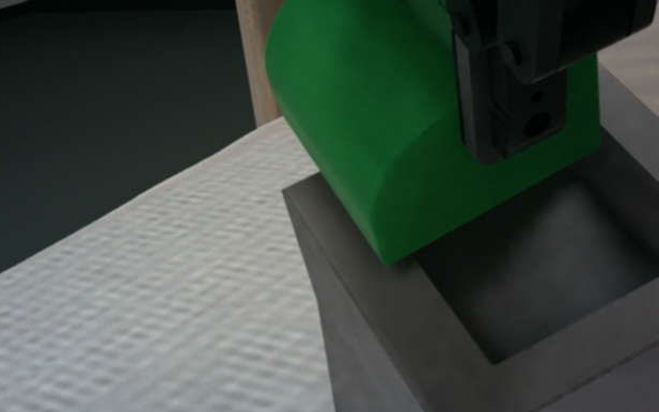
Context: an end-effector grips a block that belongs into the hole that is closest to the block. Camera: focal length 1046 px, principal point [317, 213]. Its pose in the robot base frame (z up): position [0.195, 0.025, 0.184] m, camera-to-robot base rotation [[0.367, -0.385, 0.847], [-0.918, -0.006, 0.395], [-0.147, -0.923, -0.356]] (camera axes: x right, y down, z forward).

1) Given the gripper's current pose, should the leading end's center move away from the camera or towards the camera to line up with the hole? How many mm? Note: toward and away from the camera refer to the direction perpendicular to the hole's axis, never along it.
25 mm towards
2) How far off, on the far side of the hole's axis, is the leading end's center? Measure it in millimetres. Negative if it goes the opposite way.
25
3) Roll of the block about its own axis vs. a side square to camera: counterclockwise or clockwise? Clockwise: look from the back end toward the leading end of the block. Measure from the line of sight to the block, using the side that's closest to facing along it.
Counterclockwise
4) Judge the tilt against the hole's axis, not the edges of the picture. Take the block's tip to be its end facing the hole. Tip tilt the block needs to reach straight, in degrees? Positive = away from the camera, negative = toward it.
-2°
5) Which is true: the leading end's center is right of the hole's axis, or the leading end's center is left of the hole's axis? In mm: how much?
23 mm left
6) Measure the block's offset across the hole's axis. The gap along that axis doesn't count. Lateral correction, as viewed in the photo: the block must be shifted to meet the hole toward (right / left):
Right
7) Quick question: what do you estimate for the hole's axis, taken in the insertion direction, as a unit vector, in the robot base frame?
[0.48, 0.13, -0.87]
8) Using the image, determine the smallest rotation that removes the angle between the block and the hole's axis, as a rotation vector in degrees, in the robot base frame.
[2, 3, 2]
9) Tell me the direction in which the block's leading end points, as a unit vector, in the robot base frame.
[0.53, 0.09, -0.85]
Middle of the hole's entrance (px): [533, 215]
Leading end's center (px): [432, 128]
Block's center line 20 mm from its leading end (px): [420, 77]
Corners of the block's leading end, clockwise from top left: [281, 113], [472, 10], [603, 145], [385, 267]
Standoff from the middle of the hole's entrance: 9 mm
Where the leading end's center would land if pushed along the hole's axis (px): [435, 152]
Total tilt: 4 degrees
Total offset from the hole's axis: 34 mm
